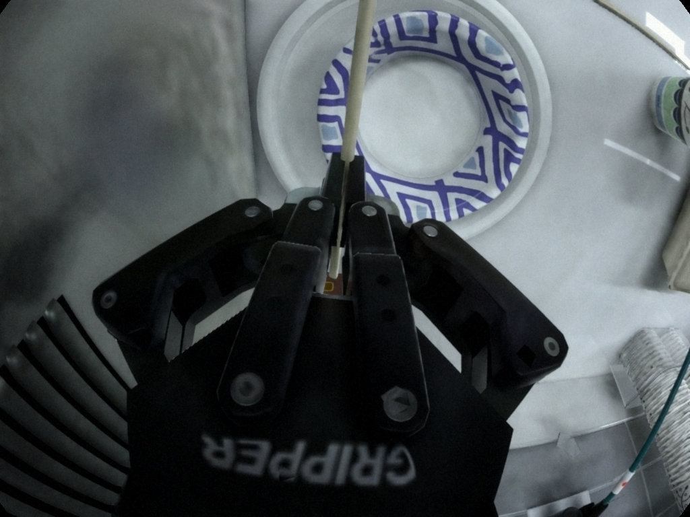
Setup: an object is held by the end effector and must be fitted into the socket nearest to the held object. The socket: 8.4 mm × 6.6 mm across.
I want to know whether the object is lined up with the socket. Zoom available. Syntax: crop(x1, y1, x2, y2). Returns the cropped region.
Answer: crop(280, 220, 380, 320)
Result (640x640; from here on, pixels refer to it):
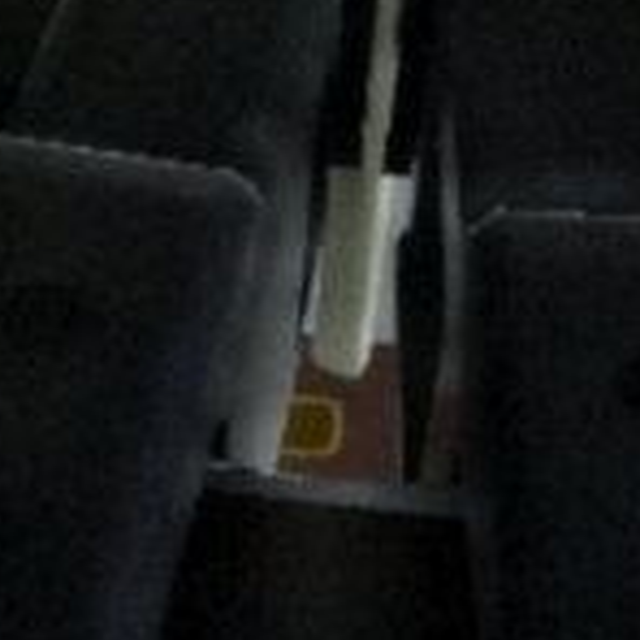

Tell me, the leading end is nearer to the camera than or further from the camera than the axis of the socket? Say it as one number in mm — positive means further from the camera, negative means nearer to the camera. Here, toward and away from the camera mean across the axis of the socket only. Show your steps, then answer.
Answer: Leading end at (339, 356), socket at (301, 425)
Gap along the axis ≈ 15.7 mm
Pushed straight in, it lands at (333, 404)
Its miss has a component of 24.3 px further from the camera
Scale that way ≈ 7.41 px/mm
Offset = 24.3 / 7.41 = 3.3 mm
Answer: +3.3

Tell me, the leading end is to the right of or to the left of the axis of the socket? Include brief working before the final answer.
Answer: Leading end at (339, 356), socket at (301, 425)
Gap along the axis ≈ 15.7 mm
Pushed straight in, it lands at (333, 404)
Its miss has a component of 28.8 px to the right
Scale that way ≈ 7.95 px/mm
Offset = 28.8 / 7.95 = 3.6 mm
Answer: Right

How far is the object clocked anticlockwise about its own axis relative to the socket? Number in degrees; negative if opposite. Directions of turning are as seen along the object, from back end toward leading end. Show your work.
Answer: Across its leading end, its midline runs from (316, 345) to (363, 368)
Matched to the socket, that would run from (313, 354) to (365, 359)
So it's rolled about 23° clockwise
Answer: -23

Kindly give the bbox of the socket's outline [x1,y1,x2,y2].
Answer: [267, 399, 335, 451]

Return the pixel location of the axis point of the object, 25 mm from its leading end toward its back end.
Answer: (350, 264)

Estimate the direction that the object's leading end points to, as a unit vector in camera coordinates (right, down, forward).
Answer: [-0.08, 0.45, 0.89]
